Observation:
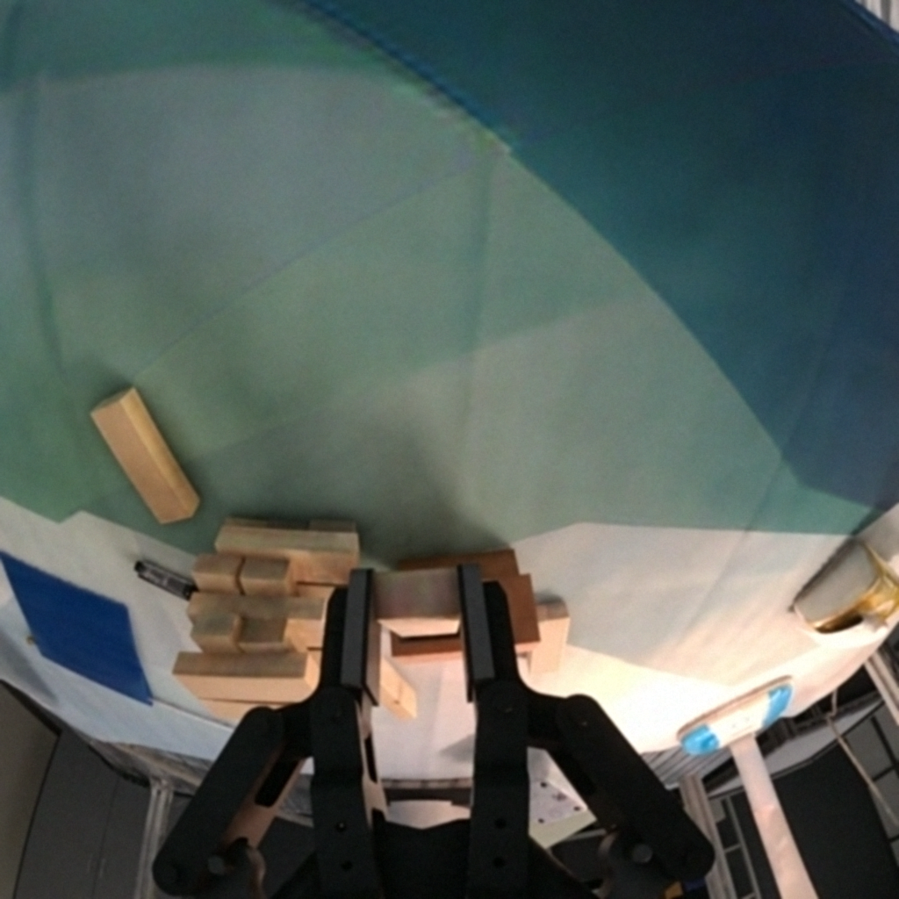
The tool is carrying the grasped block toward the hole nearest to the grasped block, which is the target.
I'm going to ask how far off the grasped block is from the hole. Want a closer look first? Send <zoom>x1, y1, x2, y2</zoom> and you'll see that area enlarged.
<zoom>360, 520, 490, 650</zoom>
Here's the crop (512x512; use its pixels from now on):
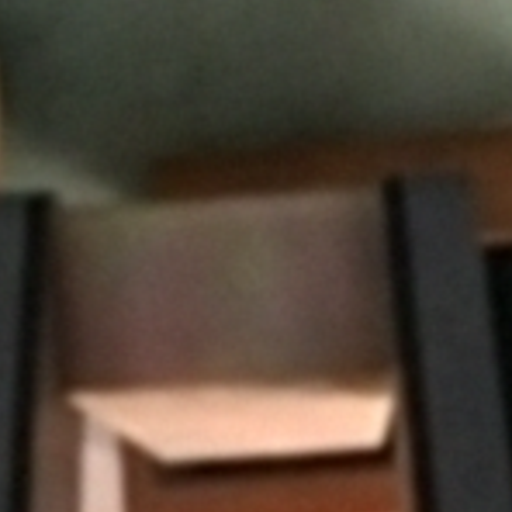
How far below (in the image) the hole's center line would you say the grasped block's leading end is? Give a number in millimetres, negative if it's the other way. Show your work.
Leading end at (265, 390), hole at (278, 402)
Gap along the axis ≈ 9.1 mm
Pushed straight in, it lands at (272, 404)
Its miss has a component of 2.1 px down in the image
Scale that way ≈ 8.22 px/mm
Offset = 2.1 / 8.22 = 0.3 mm
Answer: 0.3
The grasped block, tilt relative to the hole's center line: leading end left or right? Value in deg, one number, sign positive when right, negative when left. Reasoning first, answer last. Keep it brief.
Leading end at (265, 390)
50 mm back along its center line: (240, 334)
If it were straight, that would be at (214, 281)
The difference has a component of 27.2 px right
At about 11.46 px/mm, that's 27.2 / 11.46 = 2.4 mm
Its back end leans asin(2.4 / 50) = 3° that way, so its leading end points left
Answer: -3
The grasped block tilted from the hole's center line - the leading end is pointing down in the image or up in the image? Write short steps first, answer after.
Leading end at (265, 390)
50 mm back along its center line: (240, 334)
If it were straight, that would be at (214, 281)
The difference has a component of 52.5 px down in the image
At about 11.03 px/mm, that's 52.5 / 11.03 = 4.8 mm
Its back end leans asin(4.8 / 50) = 6° that way, so its leading end points up in the image
Answer: Up
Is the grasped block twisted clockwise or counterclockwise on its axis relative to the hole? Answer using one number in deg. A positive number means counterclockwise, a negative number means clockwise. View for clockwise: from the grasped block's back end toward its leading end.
-1
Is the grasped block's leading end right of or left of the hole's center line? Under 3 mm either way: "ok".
ok
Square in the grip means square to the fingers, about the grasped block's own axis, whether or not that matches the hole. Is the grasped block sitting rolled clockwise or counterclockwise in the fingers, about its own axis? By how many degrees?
Counterclockwise, 1°
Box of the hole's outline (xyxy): [164, 328, 396, 476]
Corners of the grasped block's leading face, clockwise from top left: (152, 334), (370, 319), (381, 445), (160, 460)
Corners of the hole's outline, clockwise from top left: (164, 347), (382, 328), (396, 457), (173, 476)
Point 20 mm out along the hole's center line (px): (263, 368)
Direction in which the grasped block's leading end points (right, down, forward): [0.00, 0.44, 0.90]
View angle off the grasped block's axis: 6°
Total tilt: 6°
